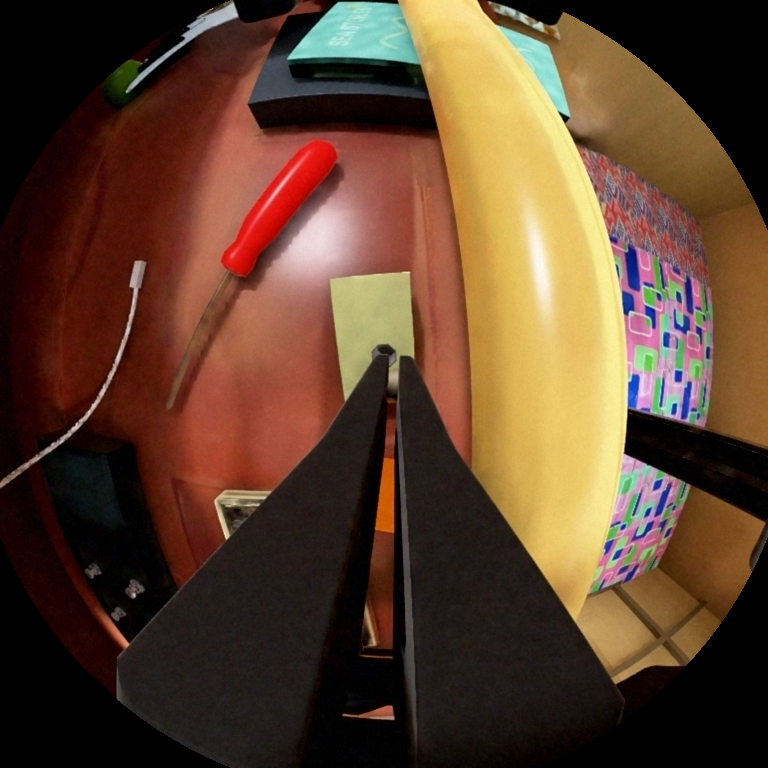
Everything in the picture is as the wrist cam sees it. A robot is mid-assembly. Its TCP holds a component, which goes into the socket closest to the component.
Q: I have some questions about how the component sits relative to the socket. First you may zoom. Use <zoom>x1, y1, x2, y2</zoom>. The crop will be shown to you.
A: <zoom>330, 320, 480, 470</zoom>
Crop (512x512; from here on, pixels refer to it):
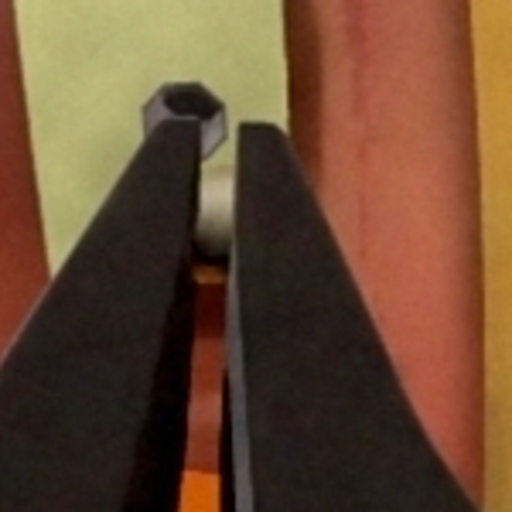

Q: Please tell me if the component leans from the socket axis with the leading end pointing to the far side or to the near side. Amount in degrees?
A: Far side, 17°

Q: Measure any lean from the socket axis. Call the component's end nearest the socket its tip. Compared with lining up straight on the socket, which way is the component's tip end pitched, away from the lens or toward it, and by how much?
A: Away from the lens, 17°

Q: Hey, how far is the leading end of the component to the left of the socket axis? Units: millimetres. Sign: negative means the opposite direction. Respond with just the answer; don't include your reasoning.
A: -5.9

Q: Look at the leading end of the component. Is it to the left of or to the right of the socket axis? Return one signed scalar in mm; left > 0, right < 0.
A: -5.9

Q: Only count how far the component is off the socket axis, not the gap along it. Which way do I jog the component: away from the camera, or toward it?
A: toward

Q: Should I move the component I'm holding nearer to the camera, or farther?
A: I should move it nearer.
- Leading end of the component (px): x=220, y=199
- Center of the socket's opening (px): x=184, y=123
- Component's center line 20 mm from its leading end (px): x=217, y=219
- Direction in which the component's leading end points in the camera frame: [0.05, -0.11, 0.99]
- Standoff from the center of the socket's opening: 19.0 mm
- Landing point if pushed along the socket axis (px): x=229, y=142
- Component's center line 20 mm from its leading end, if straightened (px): x=208, y=284
